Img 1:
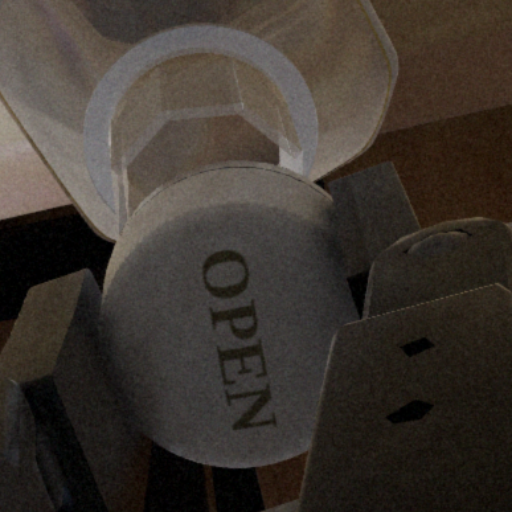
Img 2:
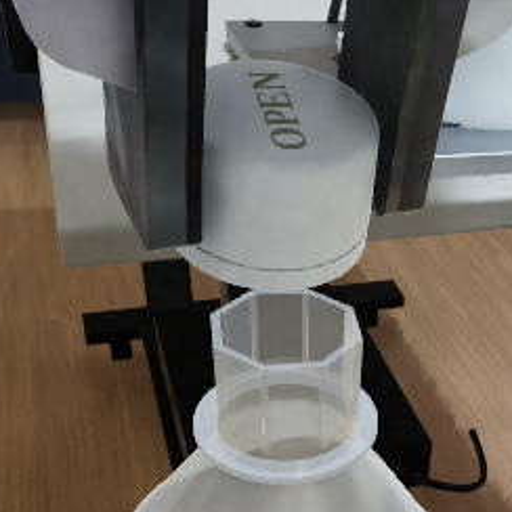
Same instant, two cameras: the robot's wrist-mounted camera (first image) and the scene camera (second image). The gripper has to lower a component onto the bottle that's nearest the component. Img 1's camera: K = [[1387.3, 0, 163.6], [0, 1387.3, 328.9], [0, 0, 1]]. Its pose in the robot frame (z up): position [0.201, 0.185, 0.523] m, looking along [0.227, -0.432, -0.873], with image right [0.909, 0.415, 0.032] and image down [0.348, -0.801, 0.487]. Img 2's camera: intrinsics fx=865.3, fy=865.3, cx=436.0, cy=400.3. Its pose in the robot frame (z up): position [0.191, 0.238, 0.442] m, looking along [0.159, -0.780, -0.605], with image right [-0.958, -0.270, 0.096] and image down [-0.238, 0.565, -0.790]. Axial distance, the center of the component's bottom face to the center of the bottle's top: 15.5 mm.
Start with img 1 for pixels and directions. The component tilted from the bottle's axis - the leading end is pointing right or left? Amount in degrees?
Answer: Right, 3 degrees
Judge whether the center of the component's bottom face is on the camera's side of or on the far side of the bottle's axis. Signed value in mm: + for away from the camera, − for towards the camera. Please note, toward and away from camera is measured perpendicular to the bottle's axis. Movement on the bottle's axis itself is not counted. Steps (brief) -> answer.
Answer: Img 1: leading end at [237, 289], bottle at [208, 197]
Img 2: leading end at [268, 226], bottle at [286, 326]
Let g be the gap along the axis, d the offset away from img 1's camera, and s the offset to the right in img 1
s ≈ 1.7 mm
In img 1 it looks 11.3 mm out along the axis: 0.41 g + 0.91 d - 0.01 s = 11.3
In img 2 it looks 15.8 mm out along the axis: 0.84 g + 0.54 d - 0.09 s = 15.8
Solving: g = 15.5 mm, d = 5.5 mm
So: +5.5
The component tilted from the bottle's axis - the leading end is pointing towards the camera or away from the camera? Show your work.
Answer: If it were straight, the component would be seen about 28° from end-on
It's seen about 16° from end-on
Its rear end leans 28 - 16 = 12° towards the camera, so its leading end points away from the camera
So: Away
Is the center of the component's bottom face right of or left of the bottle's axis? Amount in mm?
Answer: Right, 1.7 mm
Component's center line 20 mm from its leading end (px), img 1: [238, 341]
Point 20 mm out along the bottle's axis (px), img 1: [219, 267]
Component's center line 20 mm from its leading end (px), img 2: [277, 114]
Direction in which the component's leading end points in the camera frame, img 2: [-0.20, 0.65, 0.73]
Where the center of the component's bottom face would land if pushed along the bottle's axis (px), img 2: [270, 310]
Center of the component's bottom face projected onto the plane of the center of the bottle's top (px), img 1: [228, 233]
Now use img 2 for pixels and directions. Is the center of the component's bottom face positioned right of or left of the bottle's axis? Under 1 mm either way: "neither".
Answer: Left
